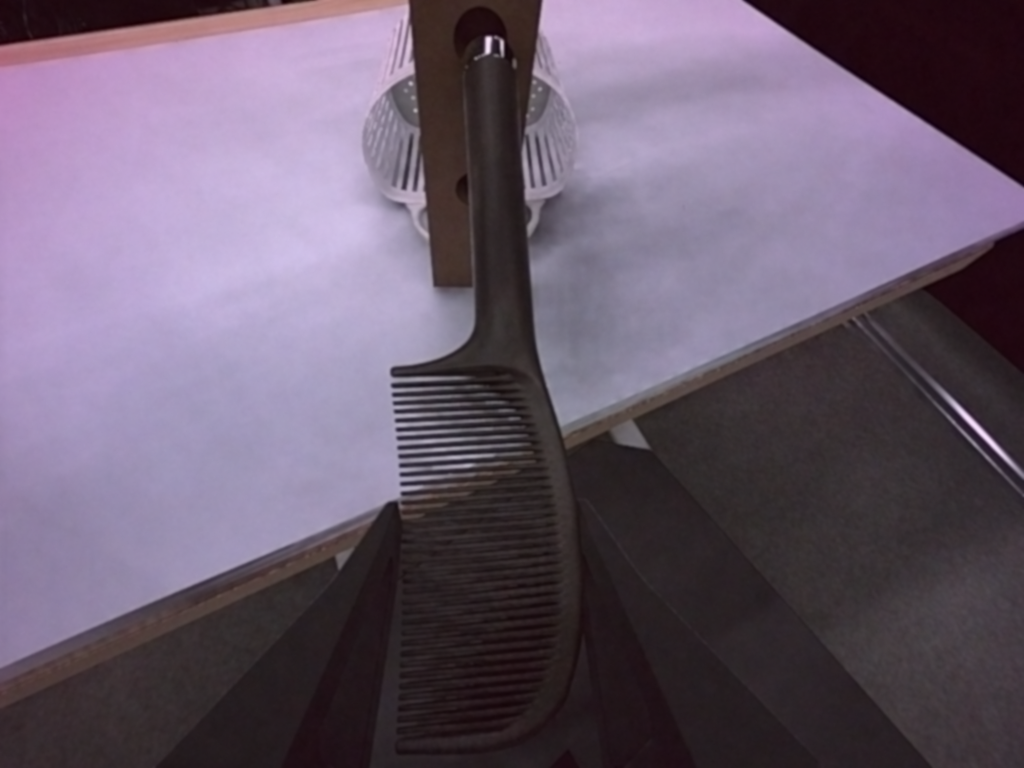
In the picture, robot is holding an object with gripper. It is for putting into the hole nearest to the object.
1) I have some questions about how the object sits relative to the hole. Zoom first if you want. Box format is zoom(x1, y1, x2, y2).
zoom(280, 0, 620, 340)
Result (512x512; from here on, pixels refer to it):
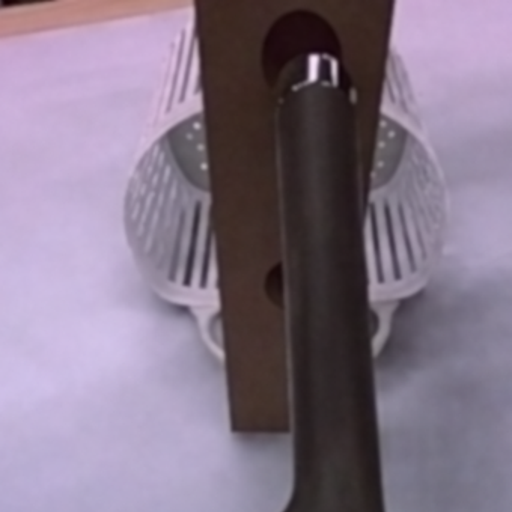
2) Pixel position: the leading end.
[314, 88]
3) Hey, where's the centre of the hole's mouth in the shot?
[302, 61]
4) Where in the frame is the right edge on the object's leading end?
[354, 85]
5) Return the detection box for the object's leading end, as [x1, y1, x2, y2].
[275, 48, 353, 124]
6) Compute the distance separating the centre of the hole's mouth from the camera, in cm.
20.2 cm
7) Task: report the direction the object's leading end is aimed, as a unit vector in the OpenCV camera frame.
[-0.06, -0.98, 0.19]
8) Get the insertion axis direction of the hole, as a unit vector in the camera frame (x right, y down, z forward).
[-0.07, -0.89, 0.46]
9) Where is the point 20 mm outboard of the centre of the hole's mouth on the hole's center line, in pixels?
[305, 106]
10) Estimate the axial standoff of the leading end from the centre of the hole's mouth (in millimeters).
13.7 mm
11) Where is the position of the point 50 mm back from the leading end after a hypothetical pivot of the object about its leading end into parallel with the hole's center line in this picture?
[326, 223]
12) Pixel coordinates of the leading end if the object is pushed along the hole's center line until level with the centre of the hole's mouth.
[312, 58]
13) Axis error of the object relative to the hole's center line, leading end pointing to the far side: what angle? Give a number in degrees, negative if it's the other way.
-16
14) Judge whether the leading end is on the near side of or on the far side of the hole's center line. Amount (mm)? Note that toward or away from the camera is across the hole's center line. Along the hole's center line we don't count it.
Near side, 0.5 mm
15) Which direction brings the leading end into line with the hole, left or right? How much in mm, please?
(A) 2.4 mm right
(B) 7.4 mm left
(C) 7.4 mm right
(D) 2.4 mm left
D
